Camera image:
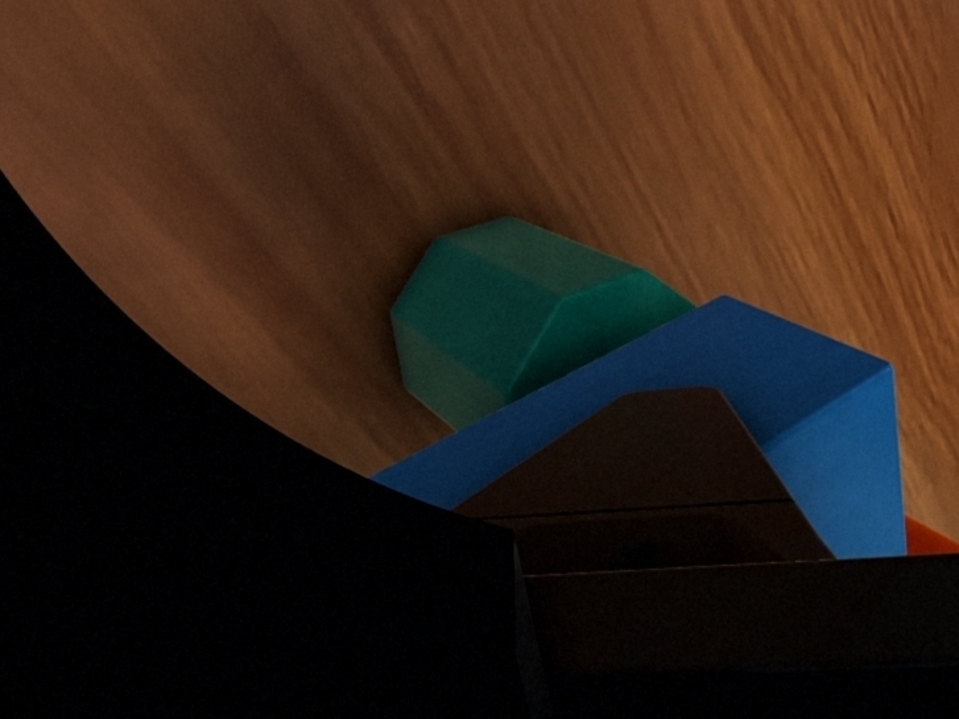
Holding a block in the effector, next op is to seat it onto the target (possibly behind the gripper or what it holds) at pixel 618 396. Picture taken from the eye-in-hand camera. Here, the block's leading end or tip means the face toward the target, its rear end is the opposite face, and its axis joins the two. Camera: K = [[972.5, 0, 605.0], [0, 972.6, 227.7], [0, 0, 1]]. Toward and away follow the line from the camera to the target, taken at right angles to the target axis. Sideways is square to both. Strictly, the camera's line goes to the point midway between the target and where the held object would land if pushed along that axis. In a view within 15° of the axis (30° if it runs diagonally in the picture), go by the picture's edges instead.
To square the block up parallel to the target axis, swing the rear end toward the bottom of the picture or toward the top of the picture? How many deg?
up, 1 degree
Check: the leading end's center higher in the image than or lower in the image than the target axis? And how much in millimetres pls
lower, 13.1 mm
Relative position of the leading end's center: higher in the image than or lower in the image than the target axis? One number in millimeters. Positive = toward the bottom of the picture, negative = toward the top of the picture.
13.1
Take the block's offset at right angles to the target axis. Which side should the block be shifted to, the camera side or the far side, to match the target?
The far side, 10.4 mm.
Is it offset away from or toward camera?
Toward
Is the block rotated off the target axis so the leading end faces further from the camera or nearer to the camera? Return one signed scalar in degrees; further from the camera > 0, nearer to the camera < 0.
-1
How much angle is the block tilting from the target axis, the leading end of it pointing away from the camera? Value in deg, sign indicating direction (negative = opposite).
-1
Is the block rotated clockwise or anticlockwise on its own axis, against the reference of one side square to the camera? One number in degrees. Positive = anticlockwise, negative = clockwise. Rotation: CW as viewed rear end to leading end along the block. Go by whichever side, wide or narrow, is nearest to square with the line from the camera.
-31
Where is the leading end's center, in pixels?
[564, 478]
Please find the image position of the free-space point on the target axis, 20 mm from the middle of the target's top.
[707, 449]
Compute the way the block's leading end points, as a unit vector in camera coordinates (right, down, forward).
[-0.57, -0.22, 0.79]
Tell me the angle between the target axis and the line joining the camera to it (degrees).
42 degrees
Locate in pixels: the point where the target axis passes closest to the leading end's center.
[667, 425]
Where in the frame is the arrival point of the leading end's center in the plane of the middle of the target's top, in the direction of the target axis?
[519, 443]
